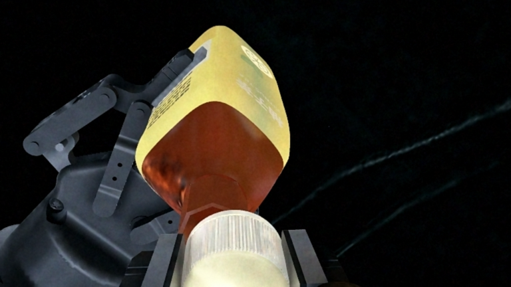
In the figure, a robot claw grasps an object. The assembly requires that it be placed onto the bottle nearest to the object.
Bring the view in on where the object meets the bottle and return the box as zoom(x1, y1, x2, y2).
zoom(130, 67, 350, 287)
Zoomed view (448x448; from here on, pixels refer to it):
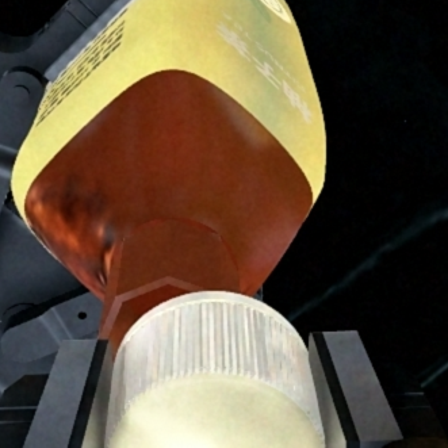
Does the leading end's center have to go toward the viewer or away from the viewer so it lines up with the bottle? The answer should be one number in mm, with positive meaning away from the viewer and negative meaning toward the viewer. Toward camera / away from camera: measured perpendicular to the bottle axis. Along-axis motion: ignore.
3.7
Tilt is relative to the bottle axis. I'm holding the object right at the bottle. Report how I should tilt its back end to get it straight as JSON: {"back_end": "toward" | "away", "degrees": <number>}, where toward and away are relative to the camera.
{"back_end": "away", "degrees": 7}
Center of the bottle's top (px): (171, 340)
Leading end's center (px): (214, 380)
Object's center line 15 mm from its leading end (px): (215, 432)
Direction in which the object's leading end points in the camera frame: [-0.05, -0.28, 0.96]
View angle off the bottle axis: 33°
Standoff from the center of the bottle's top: 17.0 mm
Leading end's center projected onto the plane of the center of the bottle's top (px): (212, 320)
